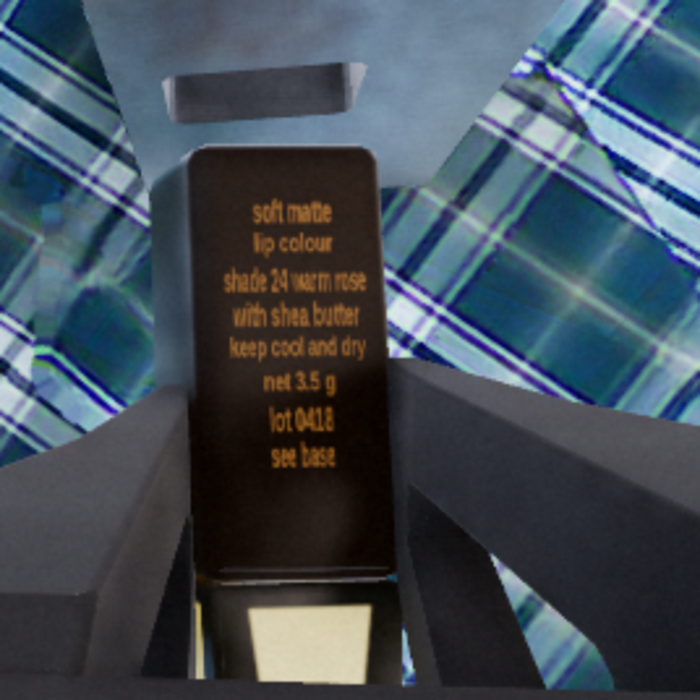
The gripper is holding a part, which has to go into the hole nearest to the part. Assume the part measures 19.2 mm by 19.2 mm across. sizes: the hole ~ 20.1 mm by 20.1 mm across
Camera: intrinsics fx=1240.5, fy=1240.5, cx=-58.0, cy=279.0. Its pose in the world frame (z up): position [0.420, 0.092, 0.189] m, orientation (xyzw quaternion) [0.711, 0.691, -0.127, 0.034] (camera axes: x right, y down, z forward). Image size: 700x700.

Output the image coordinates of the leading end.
(256, 161)

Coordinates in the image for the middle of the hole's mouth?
(261, 95)

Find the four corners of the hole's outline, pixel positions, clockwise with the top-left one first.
(161, 76), (369, 60), (350, 113), (171, 125)

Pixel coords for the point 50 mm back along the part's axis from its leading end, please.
(279, 655)

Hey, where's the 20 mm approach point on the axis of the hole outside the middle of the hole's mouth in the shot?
(270, 280)

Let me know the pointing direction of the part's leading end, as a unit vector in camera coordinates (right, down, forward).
[-0.02, -0.99, 0.11]

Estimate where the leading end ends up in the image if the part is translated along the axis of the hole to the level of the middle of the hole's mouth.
(252, 87)

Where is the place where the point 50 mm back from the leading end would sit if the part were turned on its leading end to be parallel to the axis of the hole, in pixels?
(280, 657)

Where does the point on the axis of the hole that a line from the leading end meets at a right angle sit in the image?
(264, 167)

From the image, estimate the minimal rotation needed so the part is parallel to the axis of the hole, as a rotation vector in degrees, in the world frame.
[0, -1, 0]

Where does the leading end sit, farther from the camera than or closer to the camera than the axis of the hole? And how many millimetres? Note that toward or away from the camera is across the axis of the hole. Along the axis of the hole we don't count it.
Closer, 3.6 mm

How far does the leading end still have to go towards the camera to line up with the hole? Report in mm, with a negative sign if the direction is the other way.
-3.6

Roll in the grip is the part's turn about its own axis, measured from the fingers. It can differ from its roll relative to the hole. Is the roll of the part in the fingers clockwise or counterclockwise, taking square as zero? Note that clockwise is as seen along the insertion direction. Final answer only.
Clockwise

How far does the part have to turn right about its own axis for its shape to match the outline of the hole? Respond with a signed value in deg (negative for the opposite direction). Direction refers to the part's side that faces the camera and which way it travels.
-17.0

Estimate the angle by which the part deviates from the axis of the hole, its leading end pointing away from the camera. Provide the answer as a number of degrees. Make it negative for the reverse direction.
-1.2

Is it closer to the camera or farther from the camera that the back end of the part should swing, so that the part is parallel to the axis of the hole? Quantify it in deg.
Closer, 1.2 degrees
